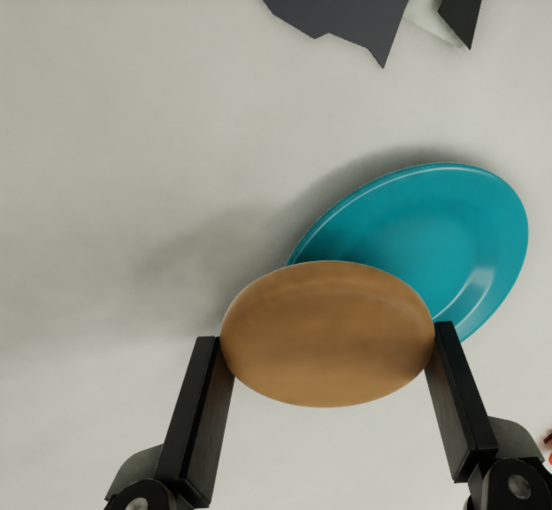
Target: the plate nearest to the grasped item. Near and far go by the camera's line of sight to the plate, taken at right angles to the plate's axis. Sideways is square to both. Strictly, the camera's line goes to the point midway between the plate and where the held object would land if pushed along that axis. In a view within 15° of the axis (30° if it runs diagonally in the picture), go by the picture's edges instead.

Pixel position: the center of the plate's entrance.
x=411, y=294

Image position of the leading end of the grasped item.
x=328, y=332

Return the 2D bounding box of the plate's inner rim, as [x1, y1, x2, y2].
[291, 180, 519, 372]

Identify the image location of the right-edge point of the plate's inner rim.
x=519, y=237

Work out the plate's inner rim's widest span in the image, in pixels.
249 px

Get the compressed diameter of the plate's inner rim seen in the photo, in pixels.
163 px

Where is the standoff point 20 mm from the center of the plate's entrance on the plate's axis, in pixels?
x=439, y=333

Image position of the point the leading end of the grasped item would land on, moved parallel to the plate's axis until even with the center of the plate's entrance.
x=321, y=311

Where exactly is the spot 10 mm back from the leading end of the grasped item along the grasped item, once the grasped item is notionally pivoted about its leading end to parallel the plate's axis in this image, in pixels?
x=337, y=356

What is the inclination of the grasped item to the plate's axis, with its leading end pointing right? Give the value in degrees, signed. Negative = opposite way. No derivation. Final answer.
+15

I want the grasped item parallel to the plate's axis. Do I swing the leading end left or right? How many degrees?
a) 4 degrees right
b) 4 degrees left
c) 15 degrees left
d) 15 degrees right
c

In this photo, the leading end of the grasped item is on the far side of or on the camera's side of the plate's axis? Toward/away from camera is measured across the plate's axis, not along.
Camera's side

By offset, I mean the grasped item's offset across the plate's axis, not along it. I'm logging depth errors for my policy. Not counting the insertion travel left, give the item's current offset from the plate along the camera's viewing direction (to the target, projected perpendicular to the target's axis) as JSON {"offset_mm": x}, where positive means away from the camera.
{"offset_mm": -14.4}

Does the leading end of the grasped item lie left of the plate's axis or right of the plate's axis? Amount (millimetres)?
Left, 31.9 mm

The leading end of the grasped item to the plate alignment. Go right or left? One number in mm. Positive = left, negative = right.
-31.9

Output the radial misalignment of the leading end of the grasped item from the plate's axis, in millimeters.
35.0 mm
